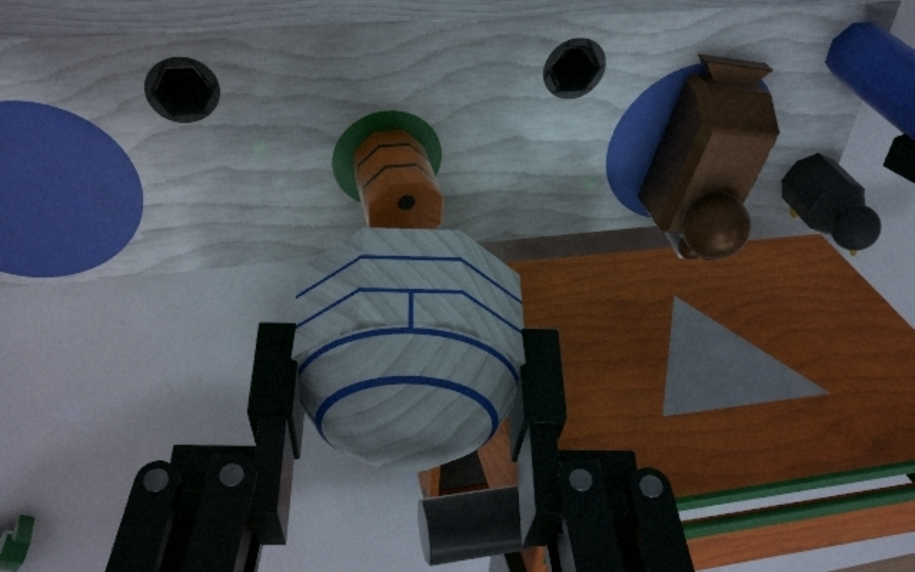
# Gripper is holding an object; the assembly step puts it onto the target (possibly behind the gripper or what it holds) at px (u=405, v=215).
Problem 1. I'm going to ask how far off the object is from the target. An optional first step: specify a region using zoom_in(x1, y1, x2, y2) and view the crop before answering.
zoom_in(180, 120, 630, 570)
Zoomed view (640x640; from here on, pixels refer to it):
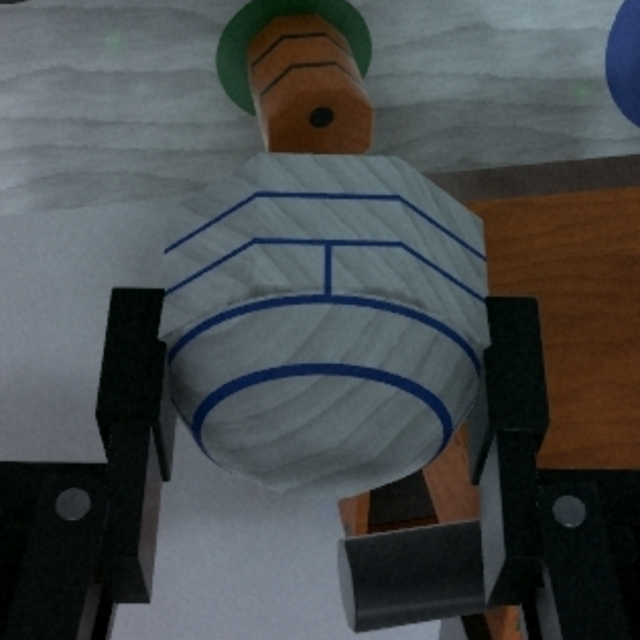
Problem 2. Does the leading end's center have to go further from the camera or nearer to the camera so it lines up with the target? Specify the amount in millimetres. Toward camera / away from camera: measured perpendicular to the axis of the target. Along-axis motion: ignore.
1.2 mm nearer
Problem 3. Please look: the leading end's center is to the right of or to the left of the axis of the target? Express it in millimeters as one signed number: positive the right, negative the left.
-3.9
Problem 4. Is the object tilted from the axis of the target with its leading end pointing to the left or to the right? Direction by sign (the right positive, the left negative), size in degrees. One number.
14
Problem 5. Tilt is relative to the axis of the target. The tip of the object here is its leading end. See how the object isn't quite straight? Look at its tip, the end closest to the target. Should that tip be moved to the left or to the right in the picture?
Left
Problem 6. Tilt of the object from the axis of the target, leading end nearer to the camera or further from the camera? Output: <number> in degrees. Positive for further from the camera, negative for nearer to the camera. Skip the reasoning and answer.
-10
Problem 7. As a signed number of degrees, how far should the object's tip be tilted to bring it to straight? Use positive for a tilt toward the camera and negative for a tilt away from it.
-10°
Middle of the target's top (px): (320, 135)
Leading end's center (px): (325, 252)
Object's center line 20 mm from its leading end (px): (323, 390)
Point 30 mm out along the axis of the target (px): (365, 276)
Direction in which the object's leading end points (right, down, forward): [-0.02, -0.79, 0.61]
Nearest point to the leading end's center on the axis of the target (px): (352, 237)
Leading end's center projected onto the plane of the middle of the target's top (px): (295, 149)
